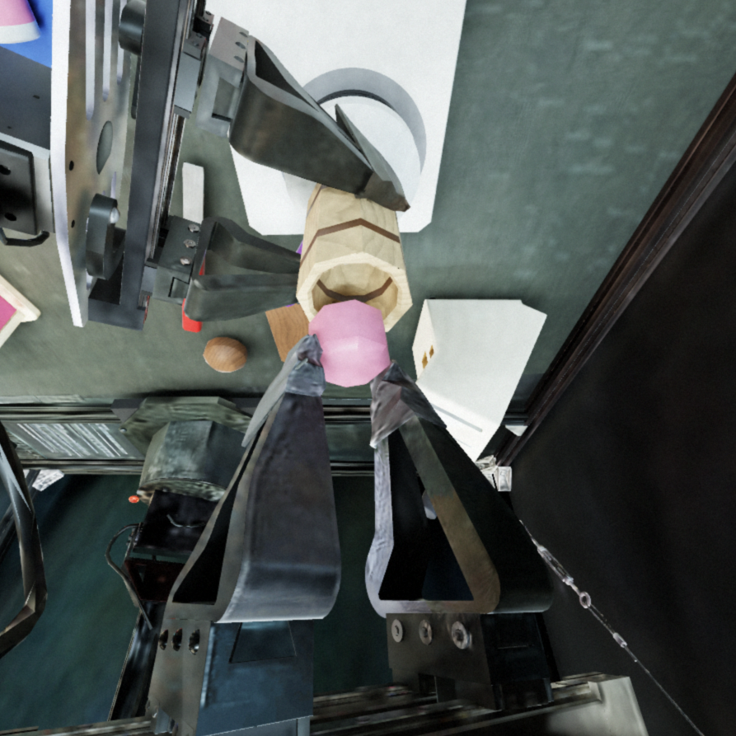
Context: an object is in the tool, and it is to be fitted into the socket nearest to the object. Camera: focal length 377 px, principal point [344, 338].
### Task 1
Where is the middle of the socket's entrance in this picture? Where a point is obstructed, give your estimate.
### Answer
[355, 300]

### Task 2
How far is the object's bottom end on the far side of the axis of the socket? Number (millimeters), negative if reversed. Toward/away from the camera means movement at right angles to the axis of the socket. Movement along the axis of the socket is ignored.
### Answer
3.4

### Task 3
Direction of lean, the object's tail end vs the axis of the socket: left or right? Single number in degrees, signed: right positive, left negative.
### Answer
3

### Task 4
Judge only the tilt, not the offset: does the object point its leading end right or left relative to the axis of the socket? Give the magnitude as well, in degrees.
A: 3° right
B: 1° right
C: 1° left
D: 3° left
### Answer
D

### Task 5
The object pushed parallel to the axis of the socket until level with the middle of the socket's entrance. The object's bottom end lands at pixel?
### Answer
[346, 307]

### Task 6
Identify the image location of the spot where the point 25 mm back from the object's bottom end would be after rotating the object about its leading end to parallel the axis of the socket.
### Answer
[346, 369]

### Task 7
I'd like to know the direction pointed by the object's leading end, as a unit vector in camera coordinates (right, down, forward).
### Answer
[-0.06, -0.79, 0.62]

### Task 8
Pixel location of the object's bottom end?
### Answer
[346, 317]

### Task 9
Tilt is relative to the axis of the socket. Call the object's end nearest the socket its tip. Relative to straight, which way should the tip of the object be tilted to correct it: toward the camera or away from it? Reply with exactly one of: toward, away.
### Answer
away

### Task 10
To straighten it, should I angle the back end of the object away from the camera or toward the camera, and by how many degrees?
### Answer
Toward the camera, 4 degrees

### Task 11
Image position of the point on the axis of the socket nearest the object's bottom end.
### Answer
[355, 311]

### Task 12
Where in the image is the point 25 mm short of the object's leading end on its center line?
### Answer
[351, 372]
